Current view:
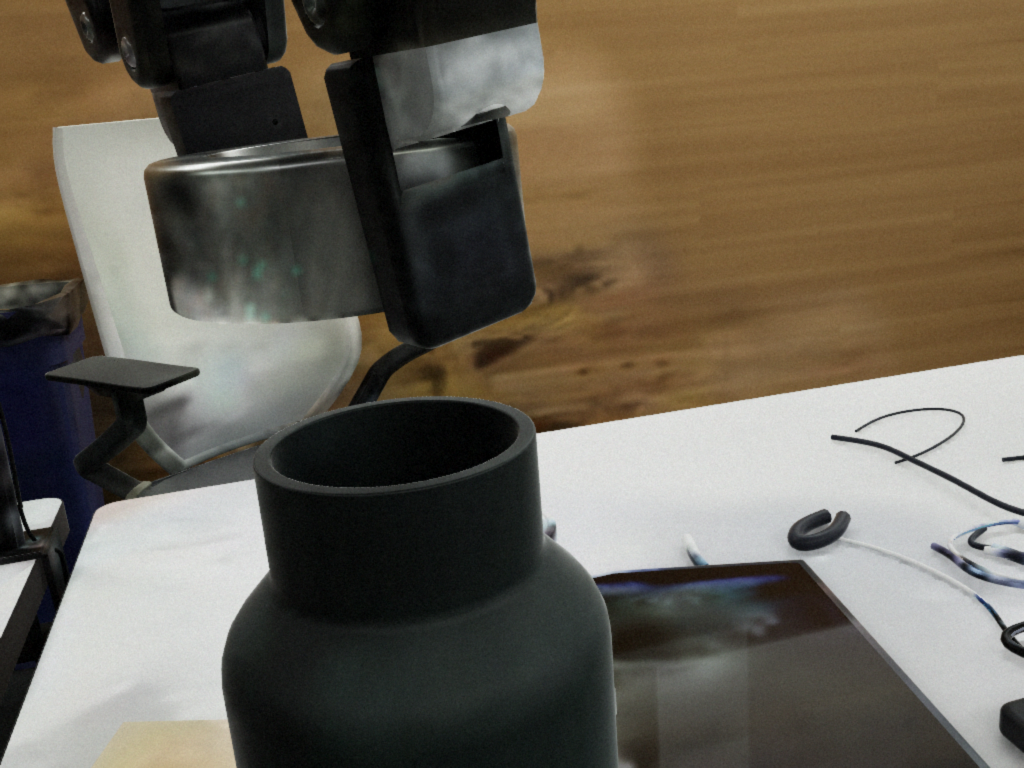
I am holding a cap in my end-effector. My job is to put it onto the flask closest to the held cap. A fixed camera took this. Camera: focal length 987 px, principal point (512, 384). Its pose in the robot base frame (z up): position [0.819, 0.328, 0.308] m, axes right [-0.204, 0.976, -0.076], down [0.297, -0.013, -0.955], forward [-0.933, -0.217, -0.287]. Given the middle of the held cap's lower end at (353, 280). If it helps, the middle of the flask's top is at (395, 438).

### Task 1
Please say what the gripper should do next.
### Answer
Shift the cap 3.7 mm right and 3.6 mm away from the camera. Then slide it straight on.
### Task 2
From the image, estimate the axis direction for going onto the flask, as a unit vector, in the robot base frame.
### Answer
[0.00, 0.00, -1.00]
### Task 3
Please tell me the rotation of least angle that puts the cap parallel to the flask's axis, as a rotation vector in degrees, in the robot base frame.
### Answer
[-1, -1, 0]
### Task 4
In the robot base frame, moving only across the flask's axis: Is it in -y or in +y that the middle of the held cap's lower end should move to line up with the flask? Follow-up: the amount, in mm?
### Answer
2.2 mm +y
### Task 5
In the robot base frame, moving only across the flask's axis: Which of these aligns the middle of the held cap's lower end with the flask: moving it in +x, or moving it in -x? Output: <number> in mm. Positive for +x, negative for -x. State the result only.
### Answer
-4.7
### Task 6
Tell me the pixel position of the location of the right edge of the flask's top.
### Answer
(534, 420)
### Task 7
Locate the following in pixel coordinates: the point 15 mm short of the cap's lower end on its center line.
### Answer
(339, 186)
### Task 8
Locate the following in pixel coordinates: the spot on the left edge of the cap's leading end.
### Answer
(173, 304)
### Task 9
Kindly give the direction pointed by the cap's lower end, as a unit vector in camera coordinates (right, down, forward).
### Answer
[0.10, 0.95, 0.29]
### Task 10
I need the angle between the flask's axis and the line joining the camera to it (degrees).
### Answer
71
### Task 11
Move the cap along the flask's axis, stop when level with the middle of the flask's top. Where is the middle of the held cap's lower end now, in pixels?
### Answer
(374, 447)
